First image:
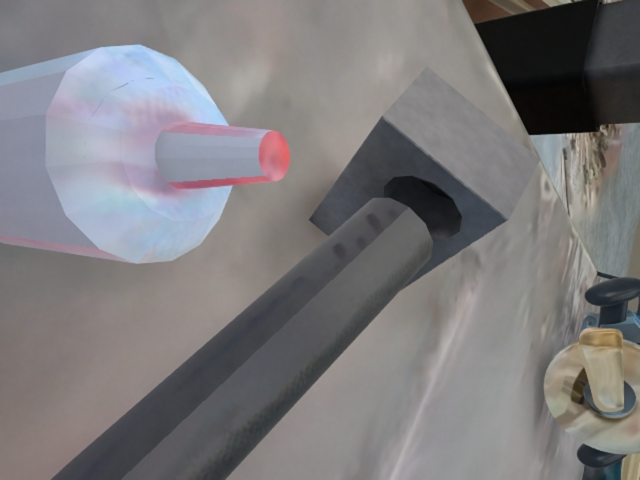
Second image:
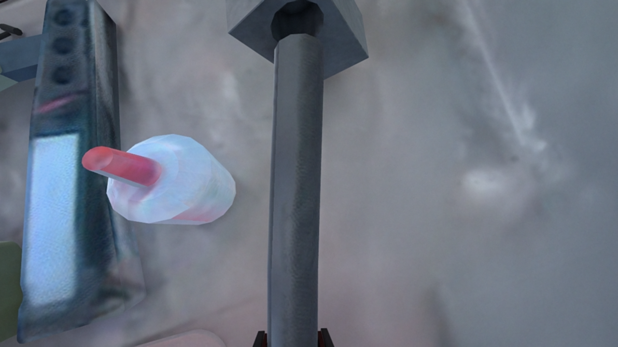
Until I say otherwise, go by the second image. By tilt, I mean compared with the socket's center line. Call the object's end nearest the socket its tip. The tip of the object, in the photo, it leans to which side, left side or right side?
right

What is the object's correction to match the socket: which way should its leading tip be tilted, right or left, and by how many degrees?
Left, 8 degrees

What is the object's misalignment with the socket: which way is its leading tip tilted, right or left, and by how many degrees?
Right, 8 degrees

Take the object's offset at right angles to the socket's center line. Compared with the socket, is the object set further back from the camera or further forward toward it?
Further back

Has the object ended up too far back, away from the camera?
Yes

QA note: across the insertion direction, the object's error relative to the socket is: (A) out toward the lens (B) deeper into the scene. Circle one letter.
B

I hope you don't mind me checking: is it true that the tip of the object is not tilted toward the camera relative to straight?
No

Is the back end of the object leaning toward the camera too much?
No

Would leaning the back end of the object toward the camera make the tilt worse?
No
